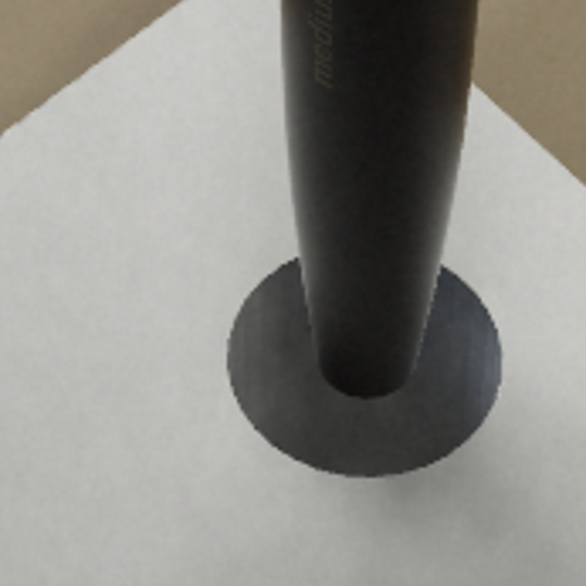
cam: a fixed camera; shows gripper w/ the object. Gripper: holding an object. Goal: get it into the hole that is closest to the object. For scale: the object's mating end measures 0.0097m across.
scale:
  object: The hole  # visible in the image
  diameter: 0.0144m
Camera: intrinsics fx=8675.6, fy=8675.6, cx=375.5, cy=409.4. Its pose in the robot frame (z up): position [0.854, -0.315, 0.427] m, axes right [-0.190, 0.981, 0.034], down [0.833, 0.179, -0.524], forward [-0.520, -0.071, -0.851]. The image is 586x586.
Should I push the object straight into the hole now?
Yes. It's lined up and straight, so slide it straight in.
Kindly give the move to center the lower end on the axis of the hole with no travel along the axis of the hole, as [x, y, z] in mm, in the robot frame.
[0.0, -0.1, 0.0]
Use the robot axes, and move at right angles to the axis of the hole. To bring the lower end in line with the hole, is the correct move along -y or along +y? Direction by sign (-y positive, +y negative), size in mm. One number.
0
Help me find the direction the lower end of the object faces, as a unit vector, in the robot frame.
[0.01, 0.02, -1.00]
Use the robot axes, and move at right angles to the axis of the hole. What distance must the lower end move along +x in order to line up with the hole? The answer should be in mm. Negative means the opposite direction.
0
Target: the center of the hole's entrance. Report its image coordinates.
(364, 359)
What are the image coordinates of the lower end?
(366, 356)
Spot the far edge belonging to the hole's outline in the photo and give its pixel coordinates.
(372, 243)
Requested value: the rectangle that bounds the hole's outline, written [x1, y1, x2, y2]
[226, 242, 502, 477]
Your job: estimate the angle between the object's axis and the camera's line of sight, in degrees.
33
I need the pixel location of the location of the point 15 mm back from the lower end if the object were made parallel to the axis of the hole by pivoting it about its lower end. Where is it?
(376, 200)
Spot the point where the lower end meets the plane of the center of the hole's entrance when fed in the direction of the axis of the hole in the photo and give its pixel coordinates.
(366, 360)
